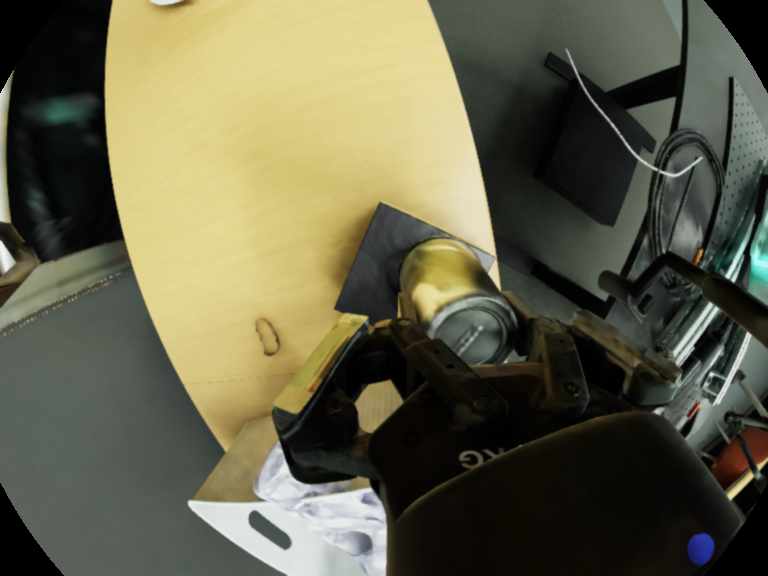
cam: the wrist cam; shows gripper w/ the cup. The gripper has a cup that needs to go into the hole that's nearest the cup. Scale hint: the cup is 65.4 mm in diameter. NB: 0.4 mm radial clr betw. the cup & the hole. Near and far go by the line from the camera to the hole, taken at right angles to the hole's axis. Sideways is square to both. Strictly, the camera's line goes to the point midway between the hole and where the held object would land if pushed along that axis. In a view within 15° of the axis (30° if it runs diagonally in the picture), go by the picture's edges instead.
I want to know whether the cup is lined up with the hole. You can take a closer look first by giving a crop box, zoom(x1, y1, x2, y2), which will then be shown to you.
zoom(330, 170, 540, 380)
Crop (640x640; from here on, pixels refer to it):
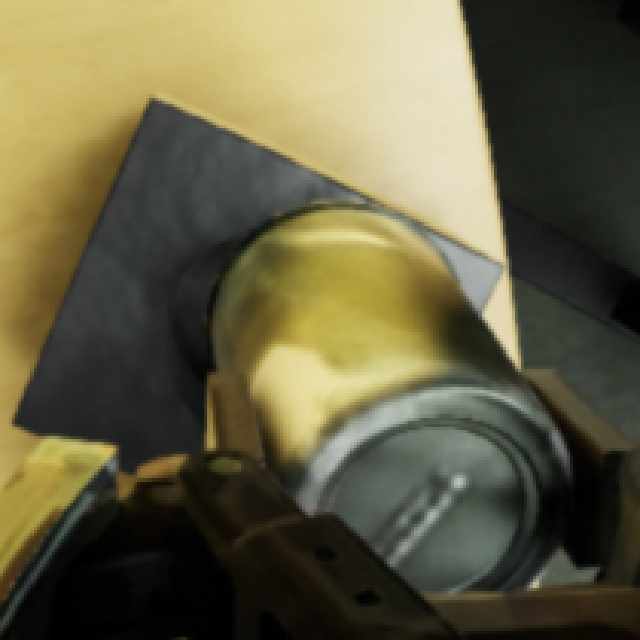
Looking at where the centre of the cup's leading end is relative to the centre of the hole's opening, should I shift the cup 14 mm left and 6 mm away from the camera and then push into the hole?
No. Swing the cup's back end 3 degrees toward the camera, pivoting on its leading end. Then make that move, and slide it straight in.
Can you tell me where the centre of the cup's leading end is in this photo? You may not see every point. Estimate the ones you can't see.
(337, 329)
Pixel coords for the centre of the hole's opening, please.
(284, 343)
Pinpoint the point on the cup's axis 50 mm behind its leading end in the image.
(378, 412)
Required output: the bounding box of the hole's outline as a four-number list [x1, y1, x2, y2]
[163, 226, 402, 452]
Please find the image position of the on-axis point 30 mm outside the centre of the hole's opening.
(293, 379)
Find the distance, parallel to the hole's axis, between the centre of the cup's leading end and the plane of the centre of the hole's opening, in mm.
Can't tell exactly at this size: probably 11 to 36 mm. A closer look would help.
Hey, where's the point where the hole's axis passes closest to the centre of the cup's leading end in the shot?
(291, 369)
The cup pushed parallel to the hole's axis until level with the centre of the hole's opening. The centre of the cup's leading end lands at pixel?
(326, 306)
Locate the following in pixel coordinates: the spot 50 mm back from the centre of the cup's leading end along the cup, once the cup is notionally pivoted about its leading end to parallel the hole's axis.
(371, 399)
